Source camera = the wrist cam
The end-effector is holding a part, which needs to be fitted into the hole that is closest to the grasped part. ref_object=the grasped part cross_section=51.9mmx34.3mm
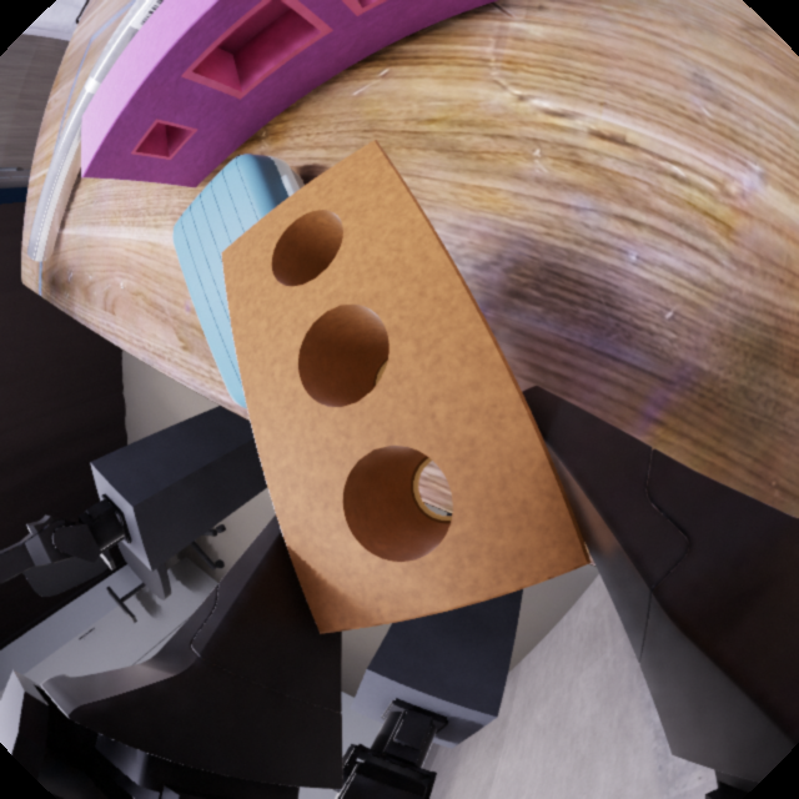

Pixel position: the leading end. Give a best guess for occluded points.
(325, 227)
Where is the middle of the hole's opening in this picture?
(256, 48)
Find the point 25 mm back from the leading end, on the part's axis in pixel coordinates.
(349, 290)
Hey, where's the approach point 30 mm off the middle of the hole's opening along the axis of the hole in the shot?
(267, 85)
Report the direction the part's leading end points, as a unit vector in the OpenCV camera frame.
[-0.35, -0.89, 0.28]
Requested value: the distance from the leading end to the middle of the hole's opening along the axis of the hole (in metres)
0.1180
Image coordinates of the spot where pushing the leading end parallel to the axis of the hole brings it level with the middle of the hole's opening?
(251, 9)
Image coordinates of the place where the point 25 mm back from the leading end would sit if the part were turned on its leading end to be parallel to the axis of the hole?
(352, 305)
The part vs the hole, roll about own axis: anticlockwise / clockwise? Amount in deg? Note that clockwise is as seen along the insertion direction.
9 deg clockwise
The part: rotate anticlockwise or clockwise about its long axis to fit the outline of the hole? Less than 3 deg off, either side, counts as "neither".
Anticlockwise
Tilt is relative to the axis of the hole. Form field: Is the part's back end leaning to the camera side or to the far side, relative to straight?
The back end leans 25° to the camera side.
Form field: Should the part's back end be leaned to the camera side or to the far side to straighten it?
The back end should be leaned 25° to the far side.
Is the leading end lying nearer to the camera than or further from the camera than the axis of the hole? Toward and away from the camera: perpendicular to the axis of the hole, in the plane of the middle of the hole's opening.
Nearer
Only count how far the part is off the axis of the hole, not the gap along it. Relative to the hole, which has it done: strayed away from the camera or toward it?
toward
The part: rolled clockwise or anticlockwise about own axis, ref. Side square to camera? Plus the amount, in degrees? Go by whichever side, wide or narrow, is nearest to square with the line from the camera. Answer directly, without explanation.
19 deg anticlockwise
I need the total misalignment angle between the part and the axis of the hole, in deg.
25
